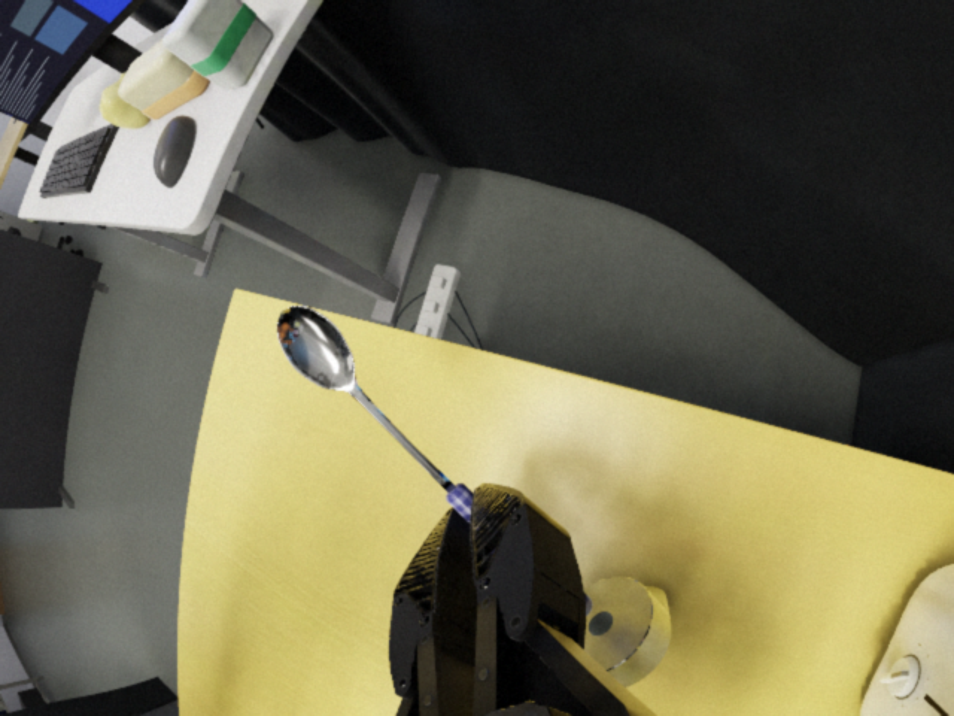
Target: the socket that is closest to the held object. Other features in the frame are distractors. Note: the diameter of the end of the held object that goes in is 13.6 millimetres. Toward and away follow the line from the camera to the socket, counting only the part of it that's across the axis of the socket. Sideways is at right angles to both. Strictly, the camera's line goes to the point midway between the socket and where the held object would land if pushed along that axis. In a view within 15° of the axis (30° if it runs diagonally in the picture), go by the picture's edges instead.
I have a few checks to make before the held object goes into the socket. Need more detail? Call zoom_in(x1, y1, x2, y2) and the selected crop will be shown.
zoom_in(520, 550, 670, 700)
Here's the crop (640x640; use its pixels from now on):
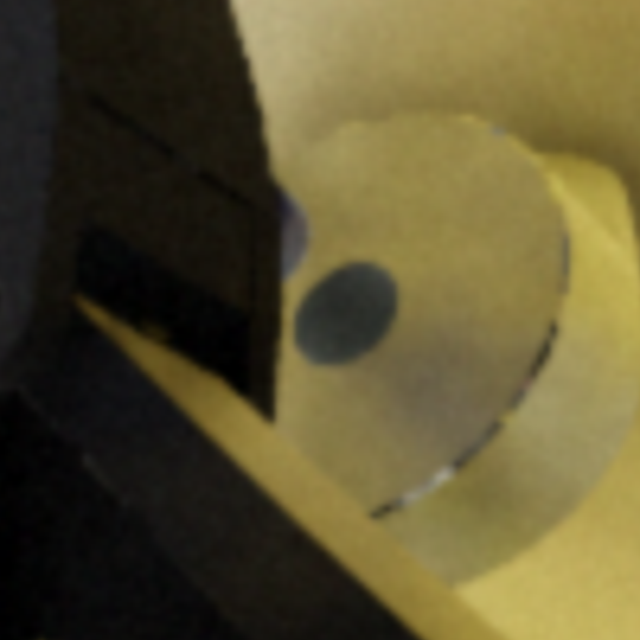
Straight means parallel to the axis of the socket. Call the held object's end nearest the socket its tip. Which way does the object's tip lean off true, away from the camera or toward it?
Toward
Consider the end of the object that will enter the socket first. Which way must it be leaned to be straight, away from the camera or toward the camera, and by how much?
Away from the camera, 9°
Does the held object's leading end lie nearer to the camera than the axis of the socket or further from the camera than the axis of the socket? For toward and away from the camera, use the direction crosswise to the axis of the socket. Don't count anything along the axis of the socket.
further
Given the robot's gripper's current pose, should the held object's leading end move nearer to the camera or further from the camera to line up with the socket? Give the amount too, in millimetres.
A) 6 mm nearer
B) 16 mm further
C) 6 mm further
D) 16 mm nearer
A
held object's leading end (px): [284, 265]
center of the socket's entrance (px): [344, 313]
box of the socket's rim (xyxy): [292, 261, 398, 366]
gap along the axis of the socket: 8 mm
